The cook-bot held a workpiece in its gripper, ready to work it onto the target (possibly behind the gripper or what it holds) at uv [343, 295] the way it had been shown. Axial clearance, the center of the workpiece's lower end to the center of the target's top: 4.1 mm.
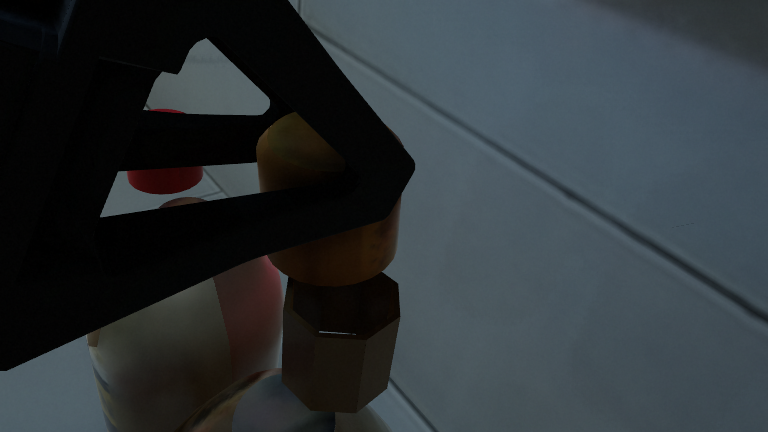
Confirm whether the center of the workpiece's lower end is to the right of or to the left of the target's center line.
Left
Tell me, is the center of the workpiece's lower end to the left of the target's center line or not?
Yes
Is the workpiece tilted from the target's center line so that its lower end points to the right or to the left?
Right
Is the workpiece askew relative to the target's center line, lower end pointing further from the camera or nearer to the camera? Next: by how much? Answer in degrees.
1 degree further
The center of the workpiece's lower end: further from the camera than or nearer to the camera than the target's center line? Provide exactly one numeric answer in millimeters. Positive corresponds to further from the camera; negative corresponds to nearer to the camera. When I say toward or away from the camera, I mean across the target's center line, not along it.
+16
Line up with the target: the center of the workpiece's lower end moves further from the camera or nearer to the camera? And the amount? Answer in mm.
16 mm nearer
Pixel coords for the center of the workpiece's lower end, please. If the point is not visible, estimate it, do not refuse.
(331, 239)
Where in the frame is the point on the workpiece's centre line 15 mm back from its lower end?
(332, 190)
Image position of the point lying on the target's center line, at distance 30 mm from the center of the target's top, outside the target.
(354, 189)
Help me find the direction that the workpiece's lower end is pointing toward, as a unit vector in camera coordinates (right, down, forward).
[-0.07, 0.80, 0.60]
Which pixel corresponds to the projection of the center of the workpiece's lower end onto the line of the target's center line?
(344, 282)
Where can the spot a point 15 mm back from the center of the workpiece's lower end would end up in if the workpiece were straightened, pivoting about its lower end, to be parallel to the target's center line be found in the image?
(335, 189)
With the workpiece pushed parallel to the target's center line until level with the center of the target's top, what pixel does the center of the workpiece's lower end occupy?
(330, 251)
